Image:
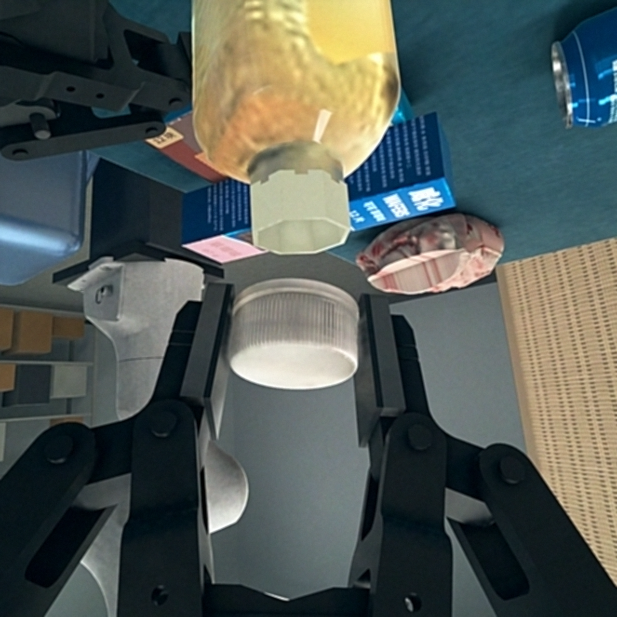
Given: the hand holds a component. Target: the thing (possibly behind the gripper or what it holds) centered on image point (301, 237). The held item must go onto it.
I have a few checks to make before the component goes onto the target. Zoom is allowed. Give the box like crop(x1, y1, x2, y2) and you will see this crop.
crop(190, 140, 470, 420)
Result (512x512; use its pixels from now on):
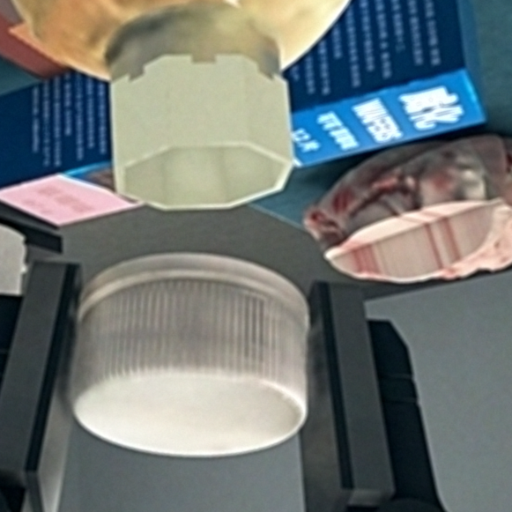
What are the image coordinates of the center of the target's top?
(203, 179)
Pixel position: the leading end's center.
(193, 315)
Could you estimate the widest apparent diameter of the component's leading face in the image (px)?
230
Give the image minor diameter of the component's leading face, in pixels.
111
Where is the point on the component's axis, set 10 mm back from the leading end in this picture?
(191, 371)
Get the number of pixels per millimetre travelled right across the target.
6.0
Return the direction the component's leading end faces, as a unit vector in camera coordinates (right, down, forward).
[0.02, -0.87, 0.49]
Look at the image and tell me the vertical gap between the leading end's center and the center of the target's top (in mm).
23
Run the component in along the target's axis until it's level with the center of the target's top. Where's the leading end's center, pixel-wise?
(184, 180)
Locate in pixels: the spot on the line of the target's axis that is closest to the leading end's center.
(213, 313)
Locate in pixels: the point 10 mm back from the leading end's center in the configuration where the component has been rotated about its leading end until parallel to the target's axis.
(197, 376)
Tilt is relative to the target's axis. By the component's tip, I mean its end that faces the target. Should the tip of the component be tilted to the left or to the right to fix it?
The tip should be tilted to the left.
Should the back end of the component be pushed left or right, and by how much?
Right, 5°
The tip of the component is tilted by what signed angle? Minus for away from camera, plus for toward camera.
-17°
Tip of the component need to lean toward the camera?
Yes
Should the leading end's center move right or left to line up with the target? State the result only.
Right
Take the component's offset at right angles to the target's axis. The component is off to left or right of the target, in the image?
Left
